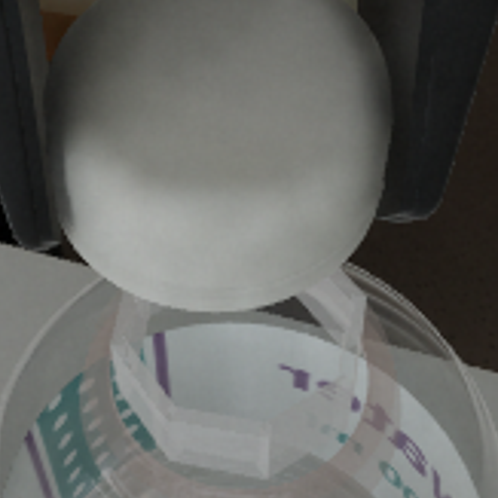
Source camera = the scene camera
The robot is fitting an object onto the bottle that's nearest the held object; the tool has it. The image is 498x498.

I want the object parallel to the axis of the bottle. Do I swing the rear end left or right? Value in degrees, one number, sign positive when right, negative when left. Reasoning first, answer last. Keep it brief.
Leading end at (212, 166)
10 mm back along its center line: (213, 96)
If it were straight, that would be at (210, 92)
The difference has a component of 2.1 px right
At about 12.69 px/mm, that's 2.1 / 12.69 = 0.2 mm
Its rear end leans asin(0.2 / 10) = 1° that way, so its leading end points left
Final answer: -1
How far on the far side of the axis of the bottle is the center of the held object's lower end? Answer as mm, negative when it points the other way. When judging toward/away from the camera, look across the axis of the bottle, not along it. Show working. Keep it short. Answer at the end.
Leading end at (212, 166), bottle at (236, 320)
Gap along the axis ≈ 11.7 mm
Pushed straight on, it lands at (213, 239)
Its miss has a component of 79.9 px to the far side
Scale that way ≈ 9.2 px/mm
Offset = 79.9 / 9.2 = 8.7 mm
Final answer: 8.7
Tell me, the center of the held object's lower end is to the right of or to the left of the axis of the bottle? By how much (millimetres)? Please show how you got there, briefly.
Leading end at (212, 166), bottle at (236, 320)
Gap along the axis ≈ 11.7 mm
Pushed straight on, it lands at (213, 239)
Its miss has a component of 23.1 px left
Scale that way ≈ 10.93 px/mm
Offset = 23.1 / 10.93 = 2.1 mm
Final answer: Left, 2.1 mm
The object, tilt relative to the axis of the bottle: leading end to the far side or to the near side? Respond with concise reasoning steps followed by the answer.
Leading end at (212, 166)
10 mm back along its center line: (213, 96)
If it were straight, that would be at (210, 92)
The difference has a component of 4.1 px to the near side
At about 9.64 px/mm, that's 4.1 / 9.64 = 0.4 mm
Its rear end leans asin(0.4 / 10) = 2° that way, so its leading end points to the far side
Final answer: Far side
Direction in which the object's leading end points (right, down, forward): [0.14, 0.52, 0.84]
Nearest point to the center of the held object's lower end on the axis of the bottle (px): (237, 250)
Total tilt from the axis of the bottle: 3 degrees
